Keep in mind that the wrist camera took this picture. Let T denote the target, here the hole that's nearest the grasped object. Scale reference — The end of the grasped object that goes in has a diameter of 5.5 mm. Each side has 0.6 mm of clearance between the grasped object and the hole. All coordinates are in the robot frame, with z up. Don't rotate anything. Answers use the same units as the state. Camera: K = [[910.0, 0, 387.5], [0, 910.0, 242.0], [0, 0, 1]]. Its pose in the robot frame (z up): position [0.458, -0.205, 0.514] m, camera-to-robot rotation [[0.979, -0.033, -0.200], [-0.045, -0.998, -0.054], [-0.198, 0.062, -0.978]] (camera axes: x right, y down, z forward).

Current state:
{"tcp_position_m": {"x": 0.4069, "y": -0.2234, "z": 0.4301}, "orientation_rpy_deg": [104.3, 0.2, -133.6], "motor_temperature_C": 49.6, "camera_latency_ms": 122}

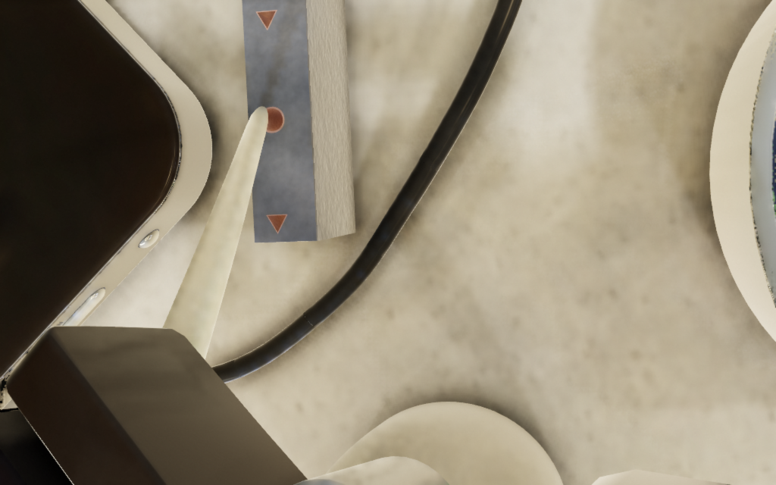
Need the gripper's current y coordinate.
-0.2234
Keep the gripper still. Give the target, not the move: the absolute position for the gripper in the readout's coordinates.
{"x": 0.4069, "y": -0.2234, "z": 0.4301}
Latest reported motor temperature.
49.6 C
